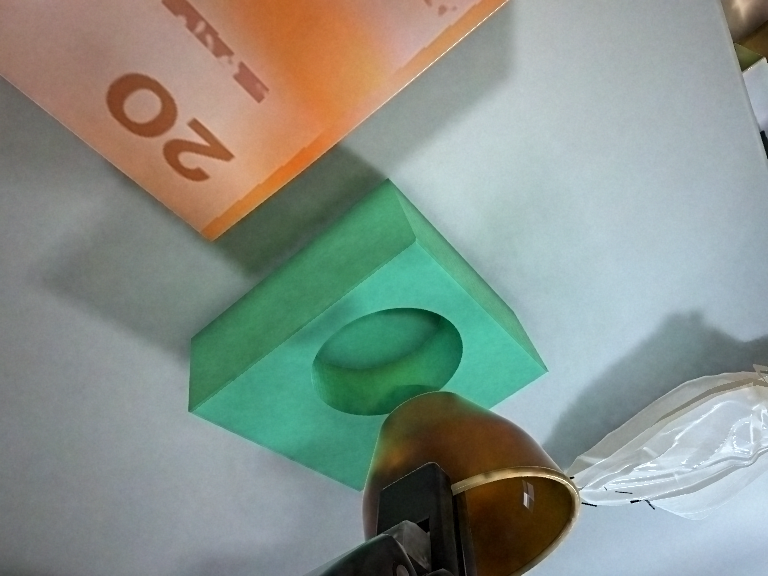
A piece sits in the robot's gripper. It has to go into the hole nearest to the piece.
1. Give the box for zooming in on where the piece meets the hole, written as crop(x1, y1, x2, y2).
crop(170, 146, 600, 576)
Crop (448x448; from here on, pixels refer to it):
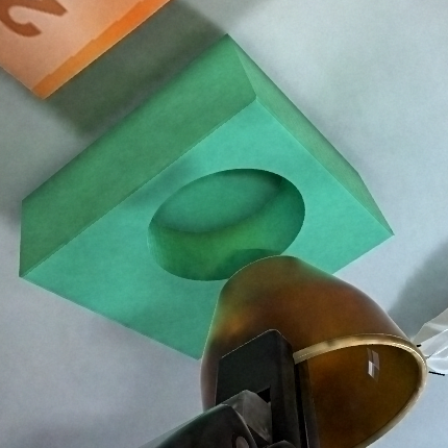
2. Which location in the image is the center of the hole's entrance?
(227, 229)
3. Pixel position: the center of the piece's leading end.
(264, 288)
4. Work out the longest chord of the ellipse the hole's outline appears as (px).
162 px
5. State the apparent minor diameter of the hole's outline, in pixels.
105 px
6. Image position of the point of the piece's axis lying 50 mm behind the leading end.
(321, 413)
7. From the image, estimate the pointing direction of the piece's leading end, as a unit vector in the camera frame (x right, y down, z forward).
[-0.29, -0.58, 0.76]
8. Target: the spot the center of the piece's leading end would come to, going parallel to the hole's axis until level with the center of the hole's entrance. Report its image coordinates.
(242, 222)
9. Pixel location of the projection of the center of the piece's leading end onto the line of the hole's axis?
(248, 295)
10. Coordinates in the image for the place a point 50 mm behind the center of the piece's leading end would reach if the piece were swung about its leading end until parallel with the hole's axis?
(309, 421)
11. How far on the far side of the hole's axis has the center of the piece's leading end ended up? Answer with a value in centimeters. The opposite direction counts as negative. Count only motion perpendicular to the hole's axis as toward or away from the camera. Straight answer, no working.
-0.10
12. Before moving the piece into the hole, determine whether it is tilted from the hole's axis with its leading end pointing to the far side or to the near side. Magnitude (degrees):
far side, 2°
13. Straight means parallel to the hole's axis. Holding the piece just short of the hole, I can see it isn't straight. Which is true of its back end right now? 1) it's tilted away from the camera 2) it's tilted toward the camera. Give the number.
2
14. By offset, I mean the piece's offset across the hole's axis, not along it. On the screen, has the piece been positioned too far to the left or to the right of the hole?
It has been positioned too far to the right.
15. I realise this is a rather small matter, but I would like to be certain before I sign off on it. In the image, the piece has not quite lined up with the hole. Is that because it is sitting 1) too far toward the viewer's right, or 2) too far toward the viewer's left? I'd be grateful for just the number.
1
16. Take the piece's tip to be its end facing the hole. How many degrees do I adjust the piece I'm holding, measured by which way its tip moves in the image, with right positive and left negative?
5°
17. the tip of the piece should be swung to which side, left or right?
right
